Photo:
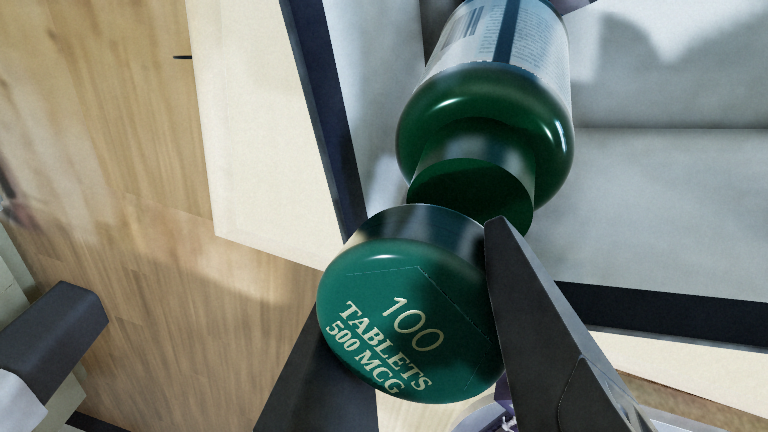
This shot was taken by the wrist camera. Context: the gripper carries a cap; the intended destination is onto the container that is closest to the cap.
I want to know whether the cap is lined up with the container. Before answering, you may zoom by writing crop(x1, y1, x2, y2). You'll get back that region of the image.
crop(260, 90, 590, 420)
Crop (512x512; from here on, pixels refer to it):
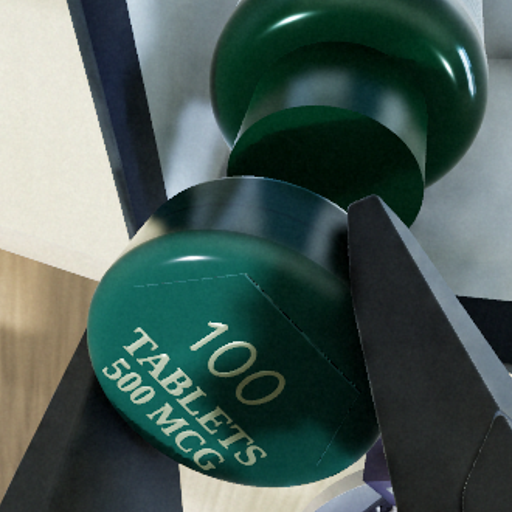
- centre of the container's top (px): (321,187)
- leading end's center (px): (259,297)
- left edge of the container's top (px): (226,165)
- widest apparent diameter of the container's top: 199 px
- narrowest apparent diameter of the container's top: 151 px
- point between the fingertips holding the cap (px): (237,273)
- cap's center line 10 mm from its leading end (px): (242,339)
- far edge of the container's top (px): (303,254)
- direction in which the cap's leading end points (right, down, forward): [0.31, -0.44, 0.84]
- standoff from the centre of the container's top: 20.2 mm
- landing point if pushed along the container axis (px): (284,207)
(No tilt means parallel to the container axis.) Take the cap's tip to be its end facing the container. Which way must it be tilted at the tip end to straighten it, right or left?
left
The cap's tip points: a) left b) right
b
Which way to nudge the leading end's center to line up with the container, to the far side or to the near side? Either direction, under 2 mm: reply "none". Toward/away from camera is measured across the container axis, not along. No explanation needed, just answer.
near side
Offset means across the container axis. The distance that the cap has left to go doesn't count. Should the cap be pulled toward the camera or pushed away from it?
pulled
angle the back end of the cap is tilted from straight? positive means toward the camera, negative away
+13°
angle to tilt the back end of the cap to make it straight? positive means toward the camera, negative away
-13°
